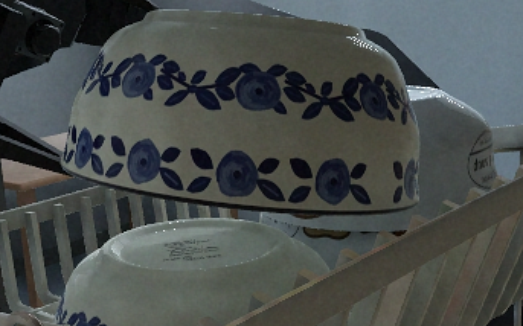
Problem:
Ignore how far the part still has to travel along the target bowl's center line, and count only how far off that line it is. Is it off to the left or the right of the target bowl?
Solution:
right

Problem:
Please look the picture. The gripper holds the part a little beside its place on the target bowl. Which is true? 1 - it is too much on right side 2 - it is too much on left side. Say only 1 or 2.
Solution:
1

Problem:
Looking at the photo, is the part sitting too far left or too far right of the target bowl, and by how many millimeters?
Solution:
Too far right, 20.0 mm

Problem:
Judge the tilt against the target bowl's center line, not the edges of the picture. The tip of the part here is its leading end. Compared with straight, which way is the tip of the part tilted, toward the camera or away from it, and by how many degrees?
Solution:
Toward the camera, 4°

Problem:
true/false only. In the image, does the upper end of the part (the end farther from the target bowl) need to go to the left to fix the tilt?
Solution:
true

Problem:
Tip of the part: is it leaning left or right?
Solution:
Left.

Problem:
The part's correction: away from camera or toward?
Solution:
Away from the camera.

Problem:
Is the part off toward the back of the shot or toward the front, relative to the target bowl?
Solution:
Toward the front
